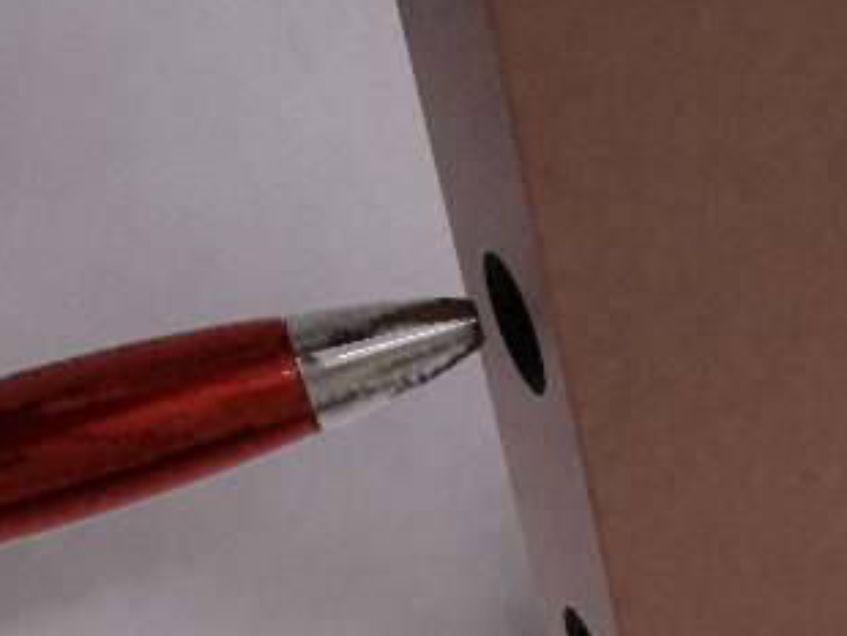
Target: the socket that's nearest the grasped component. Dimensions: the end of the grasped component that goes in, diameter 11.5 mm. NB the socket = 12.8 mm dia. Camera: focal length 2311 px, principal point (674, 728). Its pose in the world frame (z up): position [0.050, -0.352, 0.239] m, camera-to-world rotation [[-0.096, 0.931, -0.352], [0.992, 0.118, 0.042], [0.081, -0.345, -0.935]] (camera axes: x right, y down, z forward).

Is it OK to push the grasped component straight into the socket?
No. Tilt the grasped component's rear end 3° down in the image and 11° towards the camera, pivoting on its leading end. Shift the grasped component 1.2 mm down in the image and 2.3 mm away from the camera. Then push it straight in.

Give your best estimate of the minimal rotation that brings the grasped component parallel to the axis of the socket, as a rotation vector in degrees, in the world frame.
[-7, -4, 8]

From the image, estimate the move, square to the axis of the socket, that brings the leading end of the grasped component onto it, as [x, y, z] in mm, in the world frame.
[0.0, 0.0, -2.6]

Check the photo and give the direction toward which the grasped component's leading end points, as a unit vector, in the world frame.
[-0.38, 0.91, 0.14]

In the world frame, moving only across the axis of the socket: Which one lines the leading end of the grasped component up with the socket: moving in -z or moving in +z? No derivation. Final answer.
-z
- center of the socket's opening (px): (514, 323)
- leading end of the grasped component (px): (480, 320)
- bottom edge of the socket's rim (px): (541, 396)
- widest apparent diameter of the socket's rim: 155 px
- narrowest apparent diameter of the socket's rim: 33 px
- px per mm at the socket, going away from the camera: 2.6
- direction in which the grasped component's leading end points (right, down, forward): [0.95, -0.30, 0.04]
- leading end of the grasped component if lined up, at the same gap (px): (480, 336)
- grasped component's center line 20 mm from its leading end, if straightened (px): (251, 404)
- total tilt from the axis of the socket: 11°
